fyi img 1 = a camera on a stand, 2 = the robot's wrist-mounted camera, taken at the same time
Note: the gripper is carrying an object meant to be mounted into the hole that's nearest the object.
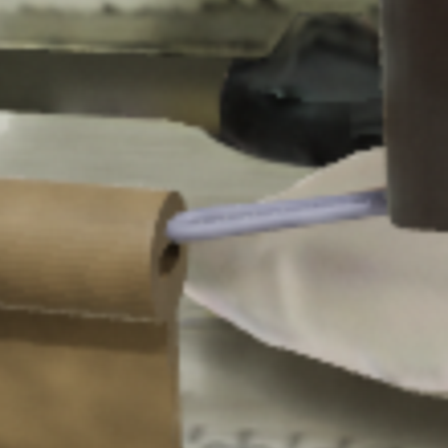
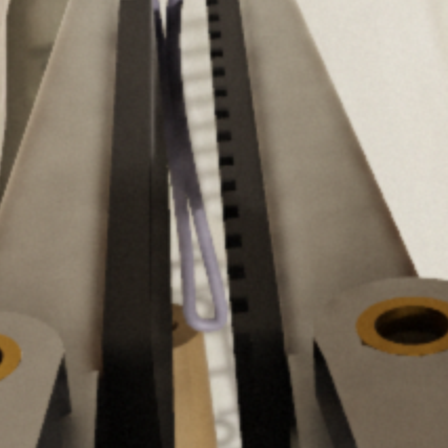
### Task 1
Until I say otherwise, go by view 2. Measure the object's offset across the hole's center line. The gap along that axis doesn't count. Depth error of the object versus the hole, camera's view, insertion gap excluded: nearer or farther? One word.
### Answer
nearer
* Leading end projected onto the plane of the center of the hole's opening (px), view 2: (211, 347)
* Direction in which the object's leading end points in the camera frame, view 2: [0.13, 0.78, 0.61]
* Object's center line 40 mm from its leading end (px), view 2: (165, 10)
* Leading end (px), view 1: (167, 228)
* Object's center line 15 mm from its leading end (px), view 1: (342, 208)
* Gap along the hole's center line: 2.1 mm
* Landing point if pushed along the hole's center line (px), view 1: (143, 226)
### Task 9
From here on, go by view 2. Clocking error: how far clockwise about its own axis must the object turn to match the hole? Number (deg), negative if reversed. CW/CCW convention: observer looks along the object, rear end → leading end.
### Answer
0
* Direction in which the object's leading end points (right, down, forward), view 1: [-0.95, 0.08, 0.30]
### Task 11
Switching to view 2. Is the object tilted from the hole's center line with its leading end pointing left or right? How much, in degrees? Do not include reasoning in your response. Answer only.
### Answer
Right, 1 deg
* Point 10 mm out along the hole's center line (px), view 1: (281, 266)
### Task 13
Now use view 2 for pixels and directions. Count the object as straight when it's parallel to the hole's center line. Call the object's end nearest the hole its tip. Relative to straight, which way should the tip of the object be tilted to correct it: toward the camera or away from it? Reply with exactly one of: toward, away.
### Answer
toward
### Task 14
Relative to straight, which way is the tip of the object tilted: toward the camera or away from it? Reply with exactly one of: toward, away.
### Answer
away
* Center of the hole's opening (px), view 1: (170, 256)
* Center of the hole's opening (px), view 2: (151, 327)
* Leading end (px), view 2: (209, 330)
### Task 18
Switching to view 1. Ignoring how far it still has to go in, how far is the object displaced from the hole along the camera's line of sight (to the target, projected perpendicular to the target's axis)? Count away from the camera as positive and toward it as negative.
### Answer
-8.4 mm
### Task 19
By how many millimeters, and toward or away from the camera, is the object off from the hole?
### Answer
8.4 mm toward the camera.
